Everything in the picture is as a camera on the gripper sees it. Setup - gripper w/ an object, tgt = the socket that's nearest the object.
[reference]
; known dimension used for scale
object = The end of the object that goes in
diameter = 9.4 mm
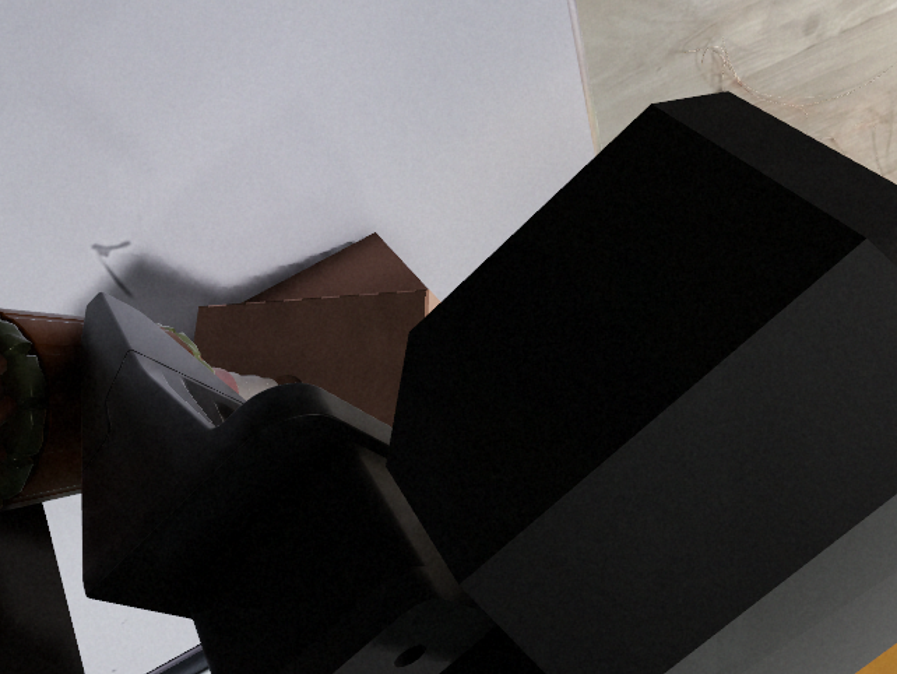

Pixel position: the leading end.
(268, 391)
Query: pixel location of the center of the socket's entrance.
(284, 398)
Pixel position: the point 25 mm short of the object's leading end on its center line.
(229, 394)
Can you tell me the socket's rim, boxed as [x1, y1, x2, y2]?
[262, 374, 306, 423]
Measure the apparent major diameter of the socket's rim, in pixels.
50
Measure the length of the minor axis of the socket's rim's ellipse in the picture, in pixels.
42
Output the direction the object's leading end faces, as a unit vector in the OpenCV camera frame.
[0.38, 0.13, 0.91]
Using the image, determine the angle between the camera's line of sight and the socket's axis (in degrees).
31
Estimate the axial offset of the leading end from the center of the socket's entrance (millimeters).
14.3
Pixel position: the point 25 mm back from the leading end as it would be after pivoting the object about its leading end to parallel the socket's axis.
(223, 368)
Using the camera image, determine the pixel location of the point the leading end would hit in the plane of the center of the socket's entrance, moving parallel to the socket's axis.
(291, 403)
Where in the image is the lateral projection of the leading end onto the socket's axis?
(261, 387)
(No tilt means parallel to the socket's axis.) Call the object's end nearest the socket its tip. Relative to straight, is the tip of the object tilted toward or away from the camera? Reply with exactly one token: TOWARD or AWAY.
AWAY
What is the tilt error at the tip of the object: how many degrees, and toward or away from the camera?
11° away from the camera
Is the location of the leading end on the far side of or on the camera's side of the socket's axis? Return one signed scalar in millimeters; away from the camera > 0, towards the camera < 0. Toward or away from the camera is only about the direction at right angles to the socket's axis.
-2.8
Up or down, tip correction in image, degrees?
Down 11°
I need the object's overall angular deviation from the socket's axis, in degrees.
16
